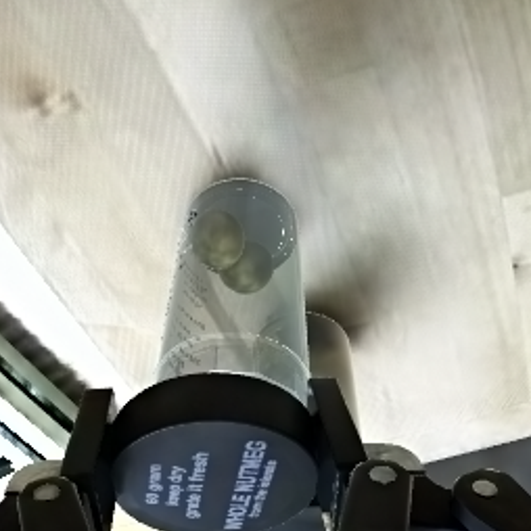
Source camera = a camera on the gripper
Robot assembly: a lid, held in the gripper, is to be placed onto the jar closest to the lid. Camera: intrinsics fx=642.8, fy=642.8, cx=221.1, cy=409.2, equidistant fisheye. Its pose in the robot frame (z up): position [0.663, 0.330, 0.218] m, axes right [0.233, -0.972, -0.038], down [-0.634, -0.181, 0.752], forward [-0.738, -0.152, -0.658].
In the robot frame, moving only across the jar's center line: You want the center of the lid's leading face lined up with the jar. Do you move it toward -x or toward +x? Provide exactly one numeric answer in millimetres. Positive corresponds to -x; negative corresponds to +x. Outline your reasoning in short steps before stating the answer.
Move to the right ≈ 4.5 mm, along [0.21, -0.98, 0.00]
Move further from the camera ≈ 13.2 mm, along [-0.98, -0.21, 0.00]
x: 4.5 × 0.21 + 13.2 × -0.98 = -12.0 mm
Answer: +12.0

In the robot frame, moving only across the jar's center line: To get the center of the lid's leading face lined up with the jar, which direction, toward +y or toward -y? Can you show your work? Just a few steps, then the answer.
Move to the right ≈ 4.5 mm, along [0.21, -0.98, 0.00]
Move further from the camera ≈ 13.2 mm, along [-0.98, -0.21, 0.00]
y: 4.5 × -0.98 + 13.2 × -0.21 = -7.2 mm
Answer: -y

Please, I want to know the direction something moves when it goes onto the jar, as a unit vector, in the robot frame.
[0.00, 0.00, -1.00]

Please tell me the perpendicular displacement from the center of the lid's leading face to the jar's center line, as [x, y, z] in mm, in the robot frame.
[-12.0, -7.1, 0.0]

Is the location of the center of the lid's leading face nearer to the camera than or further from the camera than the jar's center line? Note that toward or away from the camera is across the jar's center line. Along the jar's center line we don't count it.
Nearer

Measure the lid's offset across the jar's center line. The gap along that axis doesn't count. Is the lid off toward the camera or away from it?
toward

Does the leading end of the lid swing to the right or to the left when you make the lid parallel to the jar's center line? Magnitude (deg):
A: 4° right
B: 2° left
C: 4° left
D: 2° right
A

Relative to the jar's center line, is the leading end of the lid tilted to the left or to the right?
Left
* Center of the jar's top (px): [231, 426]
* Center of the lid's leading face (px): [213, 442]
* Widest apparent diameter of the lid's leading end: 205 px
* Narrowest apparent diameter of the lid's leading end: 126 px
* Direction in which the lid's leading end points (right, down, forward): [-0.03, -0.76, 0.65]
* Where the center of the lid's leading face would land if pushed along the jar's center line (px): [216, 393]
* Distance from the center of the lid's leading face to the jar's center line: 14.0 mm
